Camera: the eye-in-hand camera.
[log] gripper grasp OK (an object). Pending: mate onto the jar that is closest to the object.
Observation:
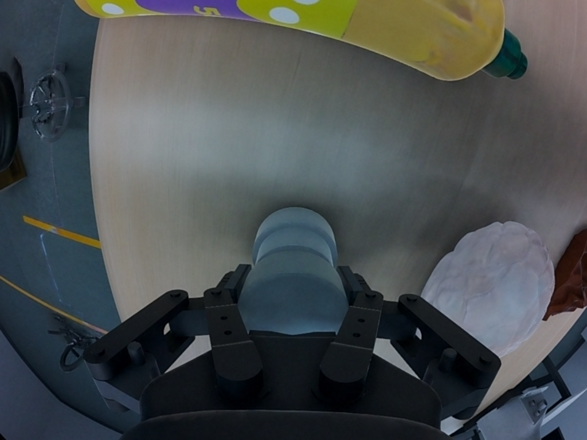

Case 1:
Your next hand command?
Swing the object's rear end 9.9 deg away from the camera, pivoting on its leading end. Shift the object 0.006 m toward the camera. Then slide it straight on.
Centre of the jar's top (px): (293, 279)
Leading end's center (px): (293, 295)
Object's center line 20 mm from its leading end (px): (292, 318)
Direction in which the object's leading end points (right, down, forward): [0.01, -0.29, 0.96]
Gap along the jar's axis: 0.007 m
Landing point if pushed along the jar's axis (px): (293, 287)
